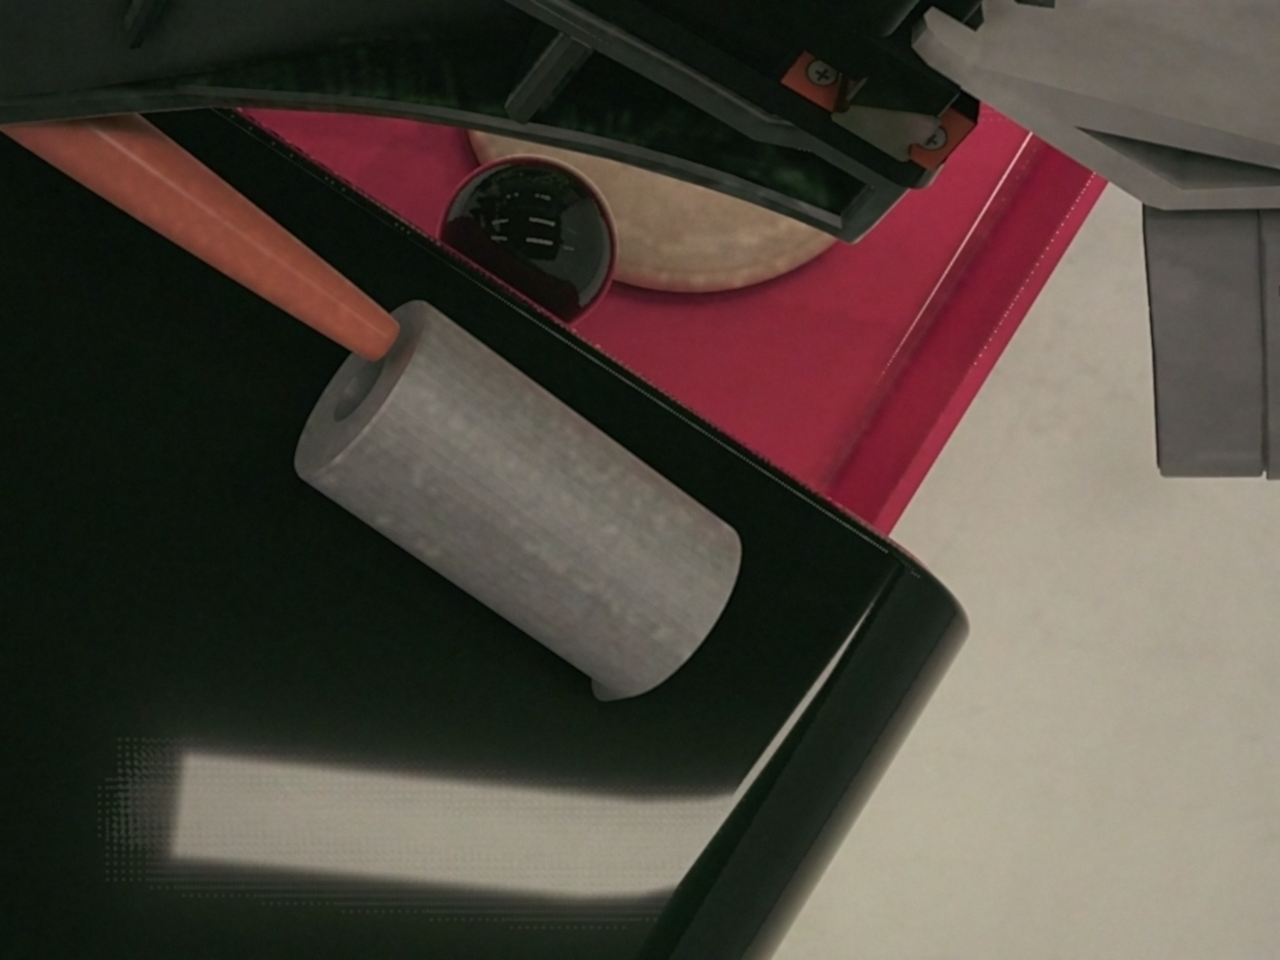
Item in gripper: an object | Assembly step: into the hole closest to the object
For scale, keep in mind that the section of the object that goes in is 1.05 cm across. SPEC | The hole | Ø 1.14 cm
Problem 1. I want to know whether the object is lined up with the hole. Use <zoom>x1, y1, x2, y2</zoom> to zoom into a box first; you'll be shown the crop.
<zoom>140, 80, 580, 520</zoom>
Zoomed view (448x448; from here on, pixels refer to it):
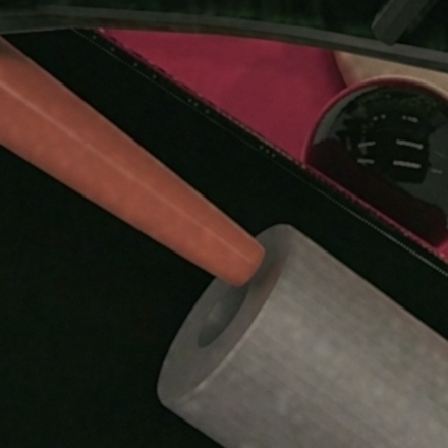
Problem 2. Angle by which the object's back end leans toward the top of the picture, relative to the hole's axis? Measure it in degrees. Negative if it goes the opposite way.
-1
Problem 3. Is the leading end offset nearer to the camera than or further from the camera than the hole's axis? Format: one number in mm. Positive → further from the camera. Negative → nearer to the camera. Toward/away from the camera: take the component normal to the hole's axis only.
-4.7
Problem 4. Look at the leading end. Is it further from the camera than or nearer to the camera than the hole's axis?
Nearer
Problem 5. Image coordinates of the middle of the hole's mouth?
[223, 312]
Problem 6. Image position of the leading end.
[256, 271]
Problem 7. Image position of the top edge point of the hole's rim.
[248, 278]
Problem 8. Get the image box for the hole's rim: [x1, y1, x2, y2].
[197, 277, 250, 347]
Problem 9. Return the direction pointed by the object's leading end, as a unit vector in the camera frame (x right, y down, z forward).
[0.76, 0.54, 0.36]
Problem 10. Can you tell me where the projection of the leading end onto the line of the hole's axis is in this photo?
[217, 308]
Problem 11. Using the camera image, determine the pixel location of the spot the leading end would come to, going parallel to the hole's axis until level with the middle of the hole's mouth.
[262, 276]
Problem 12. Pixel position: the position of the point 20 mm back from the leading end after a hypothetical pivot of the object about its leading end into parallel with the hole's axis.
[133, 183]
